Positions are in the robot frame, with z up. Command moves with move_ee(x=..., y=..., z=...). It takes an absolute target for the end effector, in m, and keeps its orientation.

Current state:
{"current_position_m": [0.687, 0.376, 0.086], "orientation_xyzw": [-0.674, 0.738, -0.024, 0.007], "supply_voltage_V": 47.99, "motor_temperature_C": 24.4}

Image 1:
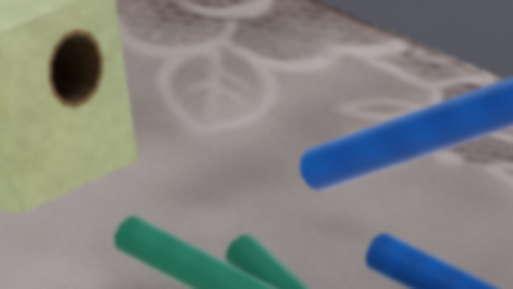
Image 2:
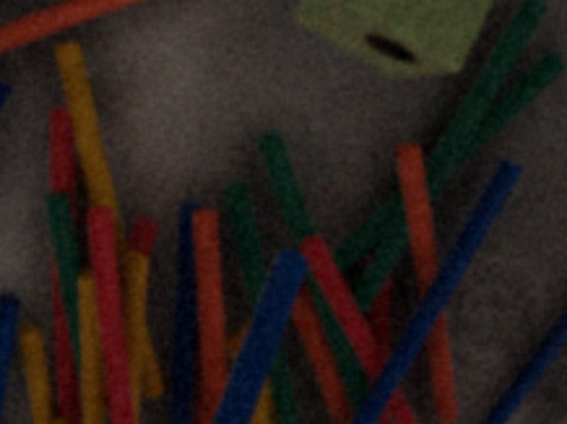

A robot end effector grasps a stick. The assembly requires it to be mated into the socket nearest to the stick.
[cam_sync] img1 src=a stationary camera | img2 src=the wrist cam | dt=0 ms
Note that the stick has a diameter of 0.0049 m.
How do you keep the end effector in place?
move_ee(x=0.687, y=0.376, z=0.086)
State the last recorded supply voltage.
47.99 V
